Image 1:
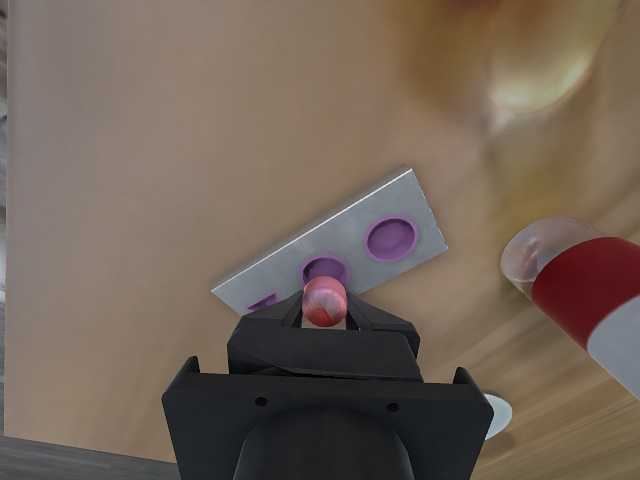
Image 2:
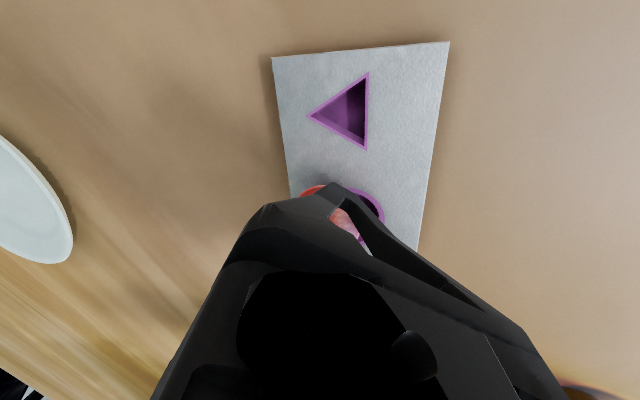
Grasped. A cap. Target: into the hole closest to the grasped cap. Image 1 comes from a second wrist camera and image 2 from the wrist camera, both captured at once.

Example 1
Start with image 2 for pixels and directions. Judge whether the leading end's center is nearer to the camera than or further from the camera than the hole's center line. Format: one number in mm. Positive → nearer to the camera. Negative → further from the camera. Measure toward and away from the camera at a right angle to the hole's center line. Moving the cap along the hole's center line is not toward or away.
+4.1

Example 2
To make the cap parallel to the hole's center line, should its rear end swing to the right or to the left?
left
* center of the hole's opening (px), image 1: (324, 275)
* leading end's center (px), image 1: (324, 296)
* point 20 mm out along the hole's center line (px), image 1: (326, 294)
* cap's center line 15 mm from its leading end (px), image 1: (324, 307)
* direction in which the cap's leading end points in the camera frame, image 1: [0.03, -0.30, 0.95]
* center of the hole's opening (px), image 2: (347, 218)
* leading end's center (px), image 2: (324, 212)
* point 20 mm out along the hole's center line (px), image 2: (342, 241)
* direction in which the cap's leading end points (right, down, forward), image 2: [0.00, -0.53, 0.85]
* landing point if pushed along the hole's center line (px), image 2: (327, 205)
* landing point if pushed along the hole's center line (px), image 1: (324, 289)

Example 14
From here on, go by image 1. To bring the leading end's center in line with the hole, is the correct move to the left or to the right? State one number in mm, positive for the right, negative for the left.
+1.5

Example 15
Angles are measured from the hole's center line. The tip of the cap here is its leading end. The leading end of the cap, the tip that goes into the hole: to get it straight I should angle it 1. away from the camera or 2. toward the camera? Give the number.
2

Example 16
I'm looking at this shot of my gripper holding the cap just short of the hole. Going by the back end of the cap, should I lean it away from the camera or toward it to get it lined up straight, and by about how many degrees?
Away from the camera, 13.4°
